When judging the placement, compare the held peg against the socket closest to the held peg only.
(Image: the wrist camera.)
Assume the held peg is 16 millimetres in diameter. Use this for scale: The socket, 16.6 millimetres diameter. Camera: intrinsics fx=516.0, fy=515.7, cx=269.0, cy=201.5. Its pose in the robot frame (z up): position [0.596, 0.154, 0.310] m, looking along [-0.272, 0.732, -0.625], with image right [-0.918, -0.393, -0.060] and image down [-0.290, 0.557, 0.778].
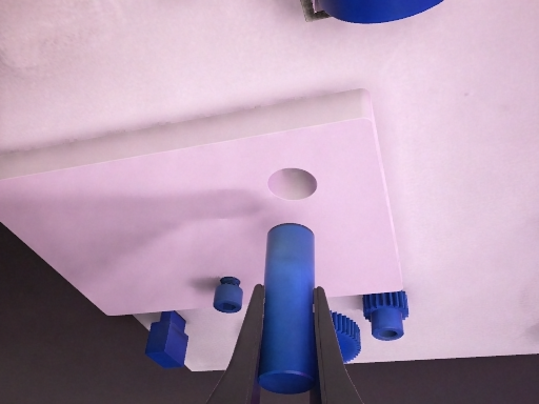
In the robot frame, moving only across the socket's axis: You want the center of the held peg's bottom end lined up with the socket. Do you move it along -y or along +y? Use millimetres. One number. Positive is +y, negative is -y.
-6
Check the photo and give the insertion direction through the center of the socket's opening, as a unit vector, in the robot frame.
[0.00, 0.00, -1.00]
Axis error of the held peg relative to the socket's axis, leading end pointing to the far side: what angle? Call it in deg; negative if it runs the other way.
2.0
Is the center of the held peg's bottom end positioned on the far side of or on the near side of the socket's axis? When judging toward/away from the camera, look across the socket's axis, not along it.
Far side
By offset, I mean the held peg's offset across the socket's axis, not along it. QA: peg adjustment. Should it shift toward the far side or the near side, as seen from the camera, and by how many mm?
Near side, 7 mm
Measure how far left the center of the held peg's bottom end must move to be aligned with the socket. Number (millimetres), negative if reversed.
0
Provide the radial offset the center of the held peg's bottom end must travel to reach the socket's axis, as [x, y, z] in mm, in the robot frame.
[3.1, -6.4, 0.0]
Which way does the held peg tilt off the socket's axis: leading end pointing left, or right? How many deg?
Left, 0.6 degrees
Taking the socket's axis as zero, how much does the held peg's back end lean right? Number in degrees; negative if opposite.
0.6
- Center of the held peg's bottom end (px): (290,236)
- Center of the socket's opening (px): (292,185)
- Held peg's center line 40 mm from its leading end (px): (287,349)
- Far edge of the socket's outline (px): (291,200)
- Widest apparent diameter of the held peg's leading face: 48 px
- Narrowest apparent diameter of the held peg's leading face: 29 px
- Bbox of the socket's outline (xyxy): [268, 168, 316, 200]
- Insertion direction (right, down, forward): [0.06, -0.78, 0.62]
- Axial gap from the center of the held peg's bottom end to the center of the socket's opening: 17 mm
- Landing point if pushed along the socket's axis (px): (292,198)
